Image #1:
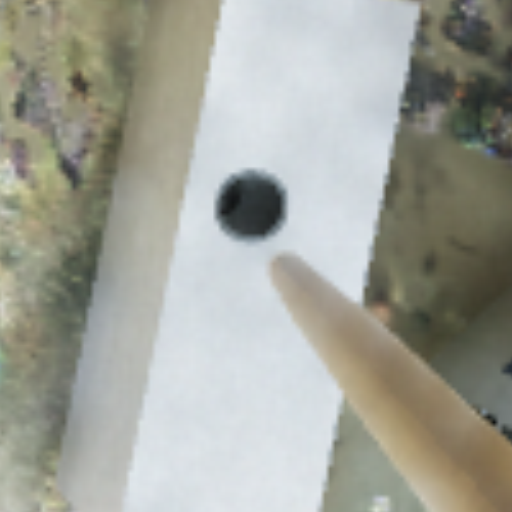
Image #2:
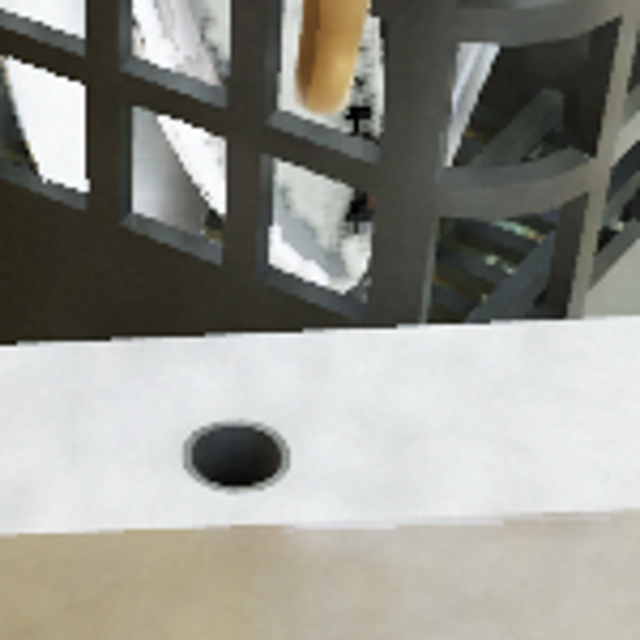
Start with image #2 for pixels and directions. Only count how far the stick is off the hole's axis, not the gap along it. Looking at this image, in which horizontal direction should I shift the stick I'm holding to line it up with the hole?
To the left.

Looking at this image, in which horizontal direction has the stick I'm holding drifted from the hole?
To the right.

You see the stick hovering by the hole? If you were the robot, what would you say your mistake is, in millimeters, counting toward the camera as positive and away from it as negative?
+2 mm

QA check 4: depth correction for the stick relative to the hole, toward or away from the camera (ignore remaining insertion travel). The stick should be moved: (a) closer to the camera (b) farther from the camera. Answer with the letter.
b
